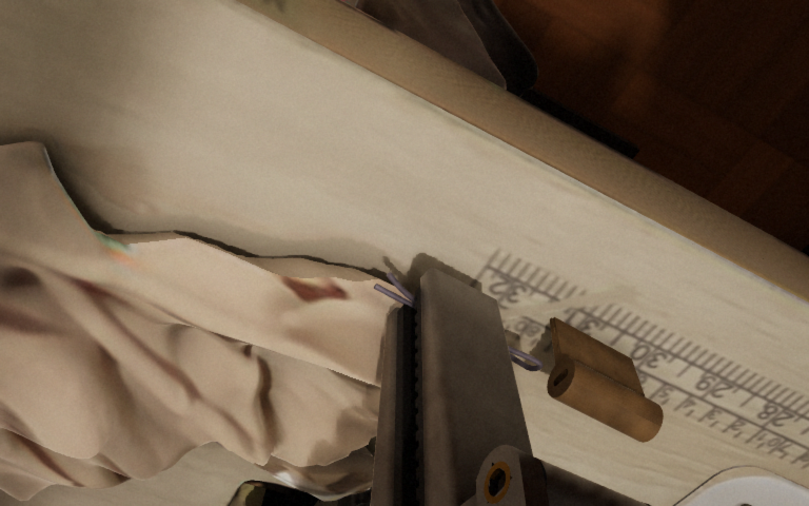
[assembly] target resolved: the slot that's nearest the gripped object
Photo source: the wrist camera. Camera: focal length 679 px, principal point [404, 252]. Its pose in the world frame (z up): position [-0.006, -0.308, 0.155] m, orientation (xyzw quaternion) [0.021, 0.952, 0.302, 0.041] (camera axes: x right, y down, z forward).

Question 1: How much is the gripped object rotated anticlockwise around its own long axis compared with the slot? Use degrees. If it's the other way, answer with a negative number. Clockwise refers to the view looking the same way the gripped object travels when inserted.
-8
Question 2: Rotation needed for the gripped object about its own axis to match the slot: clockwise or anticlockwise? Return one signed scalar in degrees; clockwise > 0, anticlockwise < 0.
-8
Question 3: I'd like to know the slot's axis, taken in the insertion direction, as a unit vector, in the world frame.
[-0.82, 0.57, 0.00]
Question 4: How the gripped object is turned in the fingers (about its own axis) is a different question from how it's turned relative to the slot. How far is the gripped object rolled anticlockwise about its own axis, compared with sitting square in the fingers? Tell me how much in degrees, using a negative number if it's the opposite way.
-6
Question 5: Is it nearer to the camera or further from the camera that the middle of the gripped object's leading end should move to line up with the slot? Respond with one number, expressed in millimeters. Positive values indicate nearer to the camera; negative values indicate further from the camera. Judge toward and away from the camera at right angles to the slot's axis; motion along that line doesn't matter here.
1.8
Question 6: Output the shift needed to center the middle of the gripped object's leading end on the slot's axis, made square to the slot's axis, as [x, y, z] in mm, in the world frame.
[-0.8, -1.1, 1.3]
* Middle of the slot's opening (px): [560, 377]
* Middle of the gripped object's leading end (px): [541, 368]
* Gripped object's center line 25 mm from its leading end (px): [463, 328]
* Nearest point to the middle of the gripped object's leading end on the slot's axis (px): [544, 369]
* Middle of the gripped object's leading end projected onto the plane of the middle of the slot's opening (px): [556, 376]
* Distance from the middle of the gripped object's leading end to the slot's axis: 1.9 mm
